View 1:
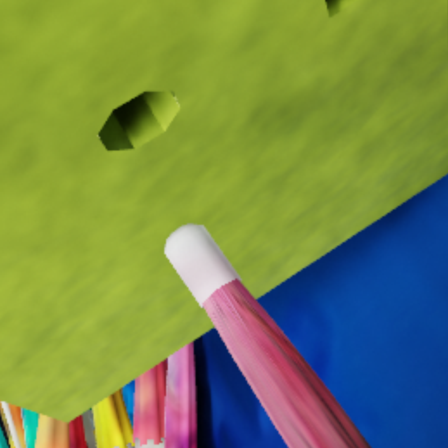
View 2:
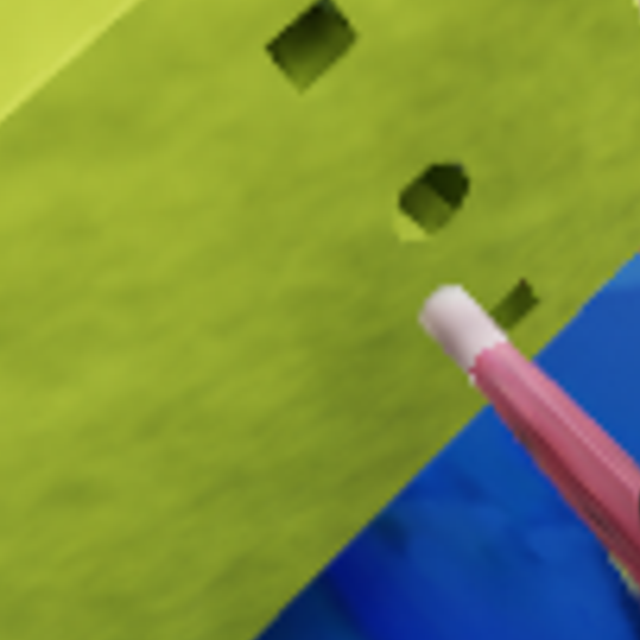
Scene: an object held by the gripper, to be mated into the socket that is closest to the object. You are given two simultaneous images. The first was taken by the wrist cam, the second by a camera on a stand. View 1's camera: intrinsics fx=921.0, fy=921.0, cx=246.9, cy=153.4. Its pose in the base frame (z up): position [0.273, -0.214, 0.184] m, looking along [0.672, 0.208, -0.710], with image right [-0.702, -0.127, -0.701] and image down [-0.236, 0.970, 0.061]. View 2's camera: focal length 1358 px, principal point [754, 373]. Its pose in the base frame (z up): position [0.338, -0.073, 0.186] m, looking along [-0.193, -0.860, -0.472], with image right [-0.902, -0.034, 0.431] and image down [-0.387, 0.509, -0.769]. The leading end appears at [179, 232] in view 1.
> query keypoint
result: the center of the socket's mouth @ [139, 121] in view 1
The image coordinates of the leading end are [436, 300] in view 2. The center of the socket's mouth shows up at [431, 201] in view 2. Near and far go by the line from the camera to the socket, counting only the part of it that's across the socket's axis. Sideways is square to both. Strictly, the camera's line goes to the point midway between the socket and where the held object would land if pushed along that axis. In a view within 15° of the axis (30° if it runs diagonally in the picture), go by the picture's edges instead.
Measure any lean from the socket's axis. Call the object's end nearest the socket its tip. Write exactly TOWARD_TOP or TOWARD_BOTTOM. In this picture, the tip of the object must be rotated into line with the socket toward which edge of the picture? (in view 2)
TOWARD_BOTTOM

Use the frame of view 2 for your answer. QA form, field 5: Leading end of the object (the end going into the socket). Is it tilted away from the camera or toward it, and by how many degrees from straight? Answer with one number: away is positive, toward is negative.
-2.7°

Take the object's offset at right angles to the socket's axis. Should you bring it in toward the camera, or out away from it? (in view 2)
Out away from it

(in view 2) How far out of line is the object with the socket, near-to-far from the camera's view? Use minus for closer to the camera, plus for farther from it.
-4 mm

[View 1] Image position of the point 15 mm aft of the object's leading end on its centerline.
[258, 346]

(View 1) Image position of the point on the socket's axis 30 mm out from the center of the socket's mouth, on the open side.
[288, 359]

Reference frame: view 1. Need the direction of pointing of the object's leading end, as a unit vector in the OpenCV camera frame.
[-0.57, -0.75, 0.35]

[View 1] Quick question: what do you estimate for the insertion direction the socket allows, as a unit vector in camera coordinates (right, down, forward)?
[-0.51, -0.75, 0.44]

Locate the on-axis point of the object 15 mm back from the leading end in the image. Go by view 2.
[536, 412]

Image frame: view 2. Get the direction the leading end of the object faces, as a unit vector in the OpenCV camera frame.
[-0.67, -0.68, 0.29]

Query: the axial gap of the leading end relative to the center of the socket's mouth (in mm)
10

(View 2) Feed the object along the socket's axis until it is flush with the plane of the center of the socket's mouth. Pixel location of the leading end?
[367, 237]

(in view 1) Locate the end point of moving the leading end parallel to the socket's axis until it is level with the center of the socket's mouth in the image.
[136, 161]
